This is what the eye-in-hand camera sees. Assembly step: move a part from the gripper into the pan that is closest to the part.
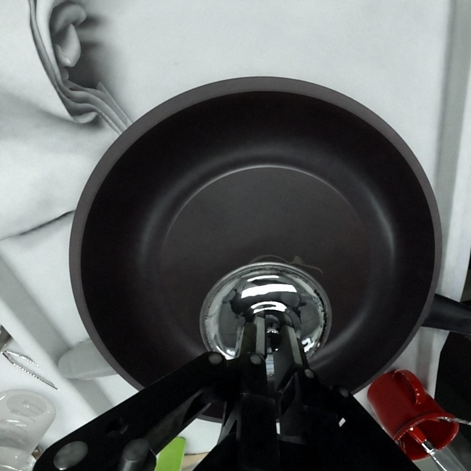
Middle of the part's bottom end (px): (267, 324)
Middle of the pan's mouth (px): (280, 303)
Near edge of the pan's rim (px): (232, 93)
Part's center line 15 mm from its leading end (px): (269, 335)
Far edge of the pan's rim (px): (304, 412)
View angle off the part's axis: 30°
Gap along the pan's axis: 35 mm
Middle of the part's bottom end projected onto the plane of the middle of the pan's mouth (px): (264, 301)
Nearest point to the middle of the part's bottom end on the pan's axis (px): (286, 326)

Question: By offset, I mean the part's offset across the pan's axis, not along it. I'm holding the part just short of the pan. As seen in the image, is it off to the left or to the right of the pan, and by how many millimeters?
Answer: To the left, 13 mm

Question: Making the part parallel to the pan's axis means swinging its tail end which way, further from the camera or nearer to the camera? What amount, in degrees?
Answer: 4° further

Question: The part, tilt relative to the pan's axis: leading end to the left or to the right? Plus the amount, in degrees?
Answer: 2° right

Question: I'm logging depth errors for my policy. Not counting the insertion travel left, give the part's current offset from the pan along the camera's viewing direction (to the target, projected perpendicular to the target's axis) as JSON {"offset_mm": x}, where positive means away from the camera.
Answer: {"offset_mm": -6}
